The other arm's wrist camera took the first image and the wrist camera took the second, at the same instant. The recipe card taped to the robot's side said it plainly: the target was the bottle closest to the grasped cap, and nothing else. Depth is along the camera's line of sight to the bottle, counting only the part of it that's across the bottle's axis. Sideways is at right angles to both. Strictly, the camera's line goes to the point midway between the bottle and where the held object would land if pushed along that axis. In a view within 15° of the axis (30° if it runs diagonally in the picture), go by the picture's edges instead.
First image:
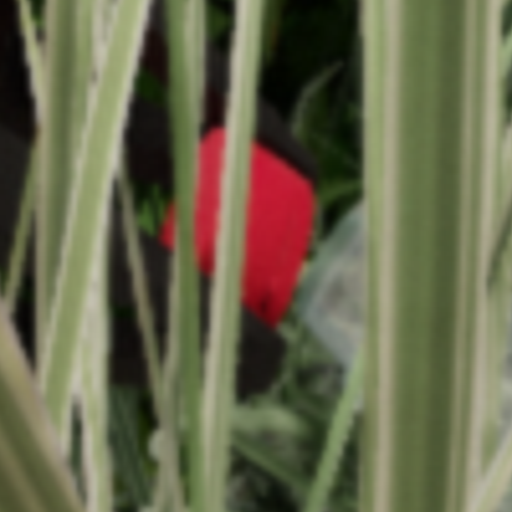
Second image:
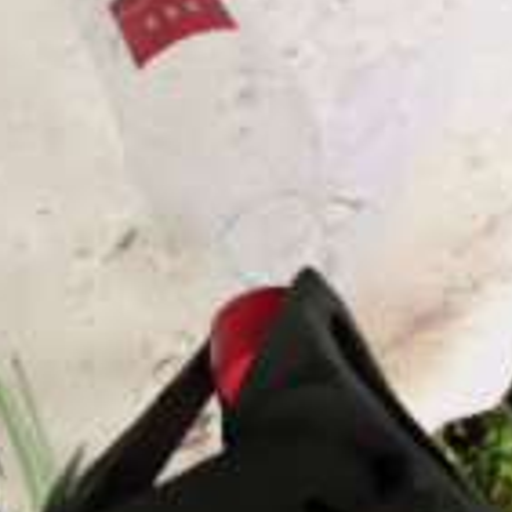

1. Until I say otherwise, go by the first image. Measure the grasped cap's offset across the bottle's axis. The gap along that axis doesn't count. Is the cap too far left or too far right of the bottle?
left
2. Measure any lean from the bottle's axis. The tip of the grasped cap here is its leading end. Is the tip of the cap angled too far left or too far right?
Too far right
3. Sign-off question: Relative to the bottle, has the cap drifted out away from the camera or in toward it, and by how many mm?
In toward the camera, 4.6 mm
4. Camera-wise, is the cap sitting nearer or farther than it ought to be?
nearer
